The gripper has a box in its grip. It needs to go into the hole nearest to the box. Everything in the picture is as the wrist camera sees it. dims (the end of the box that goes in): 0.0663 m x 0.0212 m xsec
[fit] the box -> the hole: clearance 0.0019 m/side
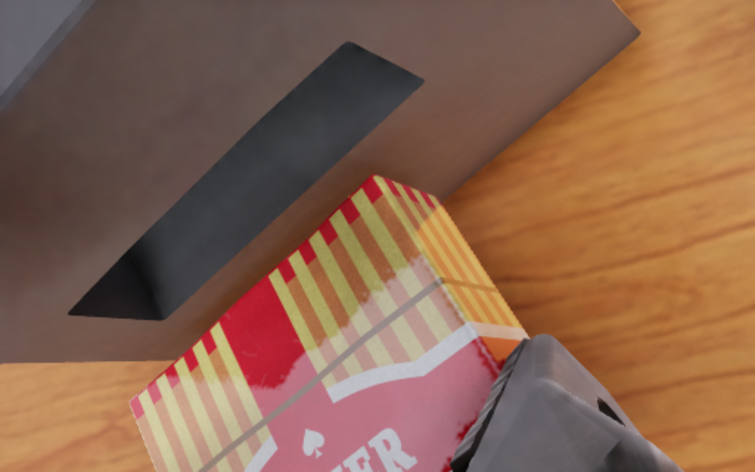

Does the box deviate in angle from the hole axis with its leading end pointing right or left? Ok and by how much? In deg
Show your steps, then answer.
Leading end at (276, 299)
30 mm back along its center line: (351, 443)
If it were straight, that would be at (353, 445)
The difference has a component of 0.6 px left
At about 6.03 px/mm, that's 0.6 / 6.03 = 0.1 mm
Its back end leans asin(0.1 / 30) = 0° that way
=> 0°
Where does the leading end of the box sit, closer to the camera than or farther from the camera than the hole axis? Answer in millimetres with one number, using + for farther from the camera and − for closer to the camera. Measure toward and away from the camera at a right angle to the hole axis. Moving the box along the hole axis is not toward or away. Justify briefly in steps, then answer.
Leading end at (276, 299), hole at (240, 200)
Gap along the axis ≈ 11.8 mm
Pushed straight in, it lands at (249, 248)
Its miss has a component of 46.3 px farther from the camera
Scale that way ≈ 2.62 px/mm
Offset = 46.3 / 2.62 = 17.7 mm
=> 17.7
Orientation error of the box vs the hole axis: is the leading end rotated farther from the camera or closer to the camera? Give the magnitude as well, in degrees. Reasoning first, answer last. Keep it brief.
Leading end at (276, 299)
30 mm back along its center line: (351, 443)
If it were straight, that would be at (353, 445)
The difference has a component of 2.3 px closer to the camera
At about 1.3 px/mm, that's 2.3 / 1.3 = 1.8 mm
Its back end leans asin(1.8 / 30) = 3° that way, so its leading end points farther from the camera
=> 3° farther
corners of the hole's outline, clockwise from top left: (59, 316), (343, 37), (426, 80), (164, 320)
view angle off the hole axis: 61°
